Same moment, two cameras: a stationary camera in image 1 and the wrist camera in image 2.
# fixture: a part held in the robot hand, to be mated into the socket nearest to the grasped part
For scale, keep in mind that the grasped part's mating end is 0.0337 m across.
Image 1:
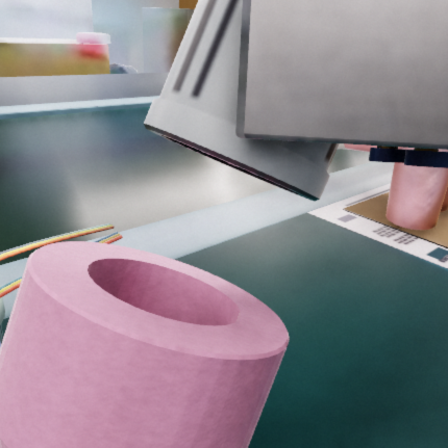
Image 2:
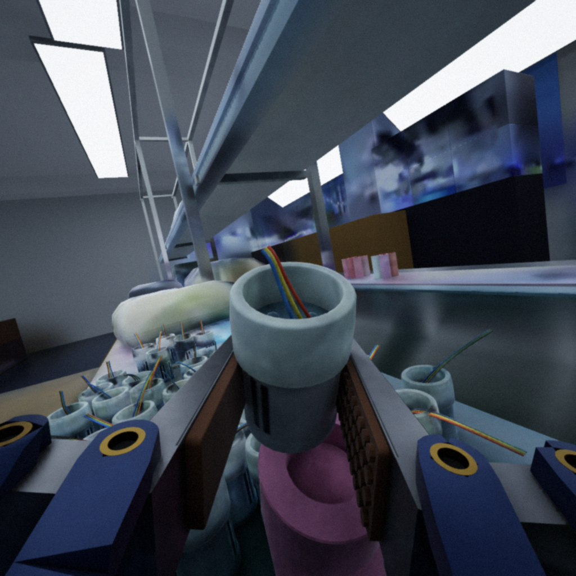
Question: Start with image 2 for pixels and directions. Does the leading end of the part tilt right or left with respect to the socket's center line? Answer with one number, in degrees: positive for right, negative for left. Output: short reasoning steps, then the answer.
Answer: Leading end at x=290, y=407
50 mm back along its center line: x=292, y=294
If it were straight, that would be at x=292, y=289
The difference has a component of 1.6 px right
At about 3.48 px/mm, that's 1.6 / 3.48 = 0.5 mm
Its rear end leans asin(0.5 / 50) = 1° that way, so its leading end points left
Final answer: -1

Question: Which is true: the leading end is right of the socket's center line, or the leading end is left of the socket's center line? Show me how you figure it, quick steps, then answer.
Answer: Leading end at x=290, y=407, socket at x=325, y=457
Gap along the axis ≈ 30.1 mm
Pushed straight in, it lands at x=289, y=456
Its miss has a component of 36.0 px left
Scale that way ≈ 2.38 px/mm
Offset = 36.0 / 2.38 = 15.1 mm
Final answer: Left

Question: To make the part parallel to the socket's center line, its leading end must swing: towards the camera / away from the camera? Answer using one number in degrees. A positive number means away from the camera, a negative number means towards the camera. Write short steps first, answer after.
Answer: If it were straight, the part would be seen about 39° from end-on
It's seen about 36° from end-on
Its rear end leans 39 - 36 = 3° towards the camera, so its leading end points away from the camera
Final answer: -3
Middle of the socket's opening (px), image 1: x=167, y=288
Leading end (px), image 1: x=231, y=165
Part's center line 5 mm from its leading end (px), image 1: x=242, y=139
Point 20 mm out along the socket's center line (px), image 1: x=196, y=203
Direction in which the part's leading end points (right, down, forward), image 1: [-0.39, 0.92, 0.09]
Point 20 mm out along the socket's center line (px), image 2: x=329, y=425
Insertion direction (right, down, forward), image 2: [-0.01, 0.89, 0.46]
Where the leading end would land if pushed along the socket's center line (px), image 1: x=177, y=316

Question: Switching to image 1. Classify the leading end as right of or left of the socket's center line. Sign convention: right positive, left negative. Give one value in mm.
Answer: +3.9

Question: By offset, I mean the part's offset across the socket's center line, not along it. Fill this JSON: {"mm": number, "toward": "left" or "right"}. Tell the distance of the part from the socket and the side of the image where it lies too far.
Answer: {"mm": 3.9, "toward": "right"}

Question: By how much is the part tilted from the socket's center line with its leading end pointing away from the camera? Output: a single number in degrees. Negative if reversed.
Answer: -1
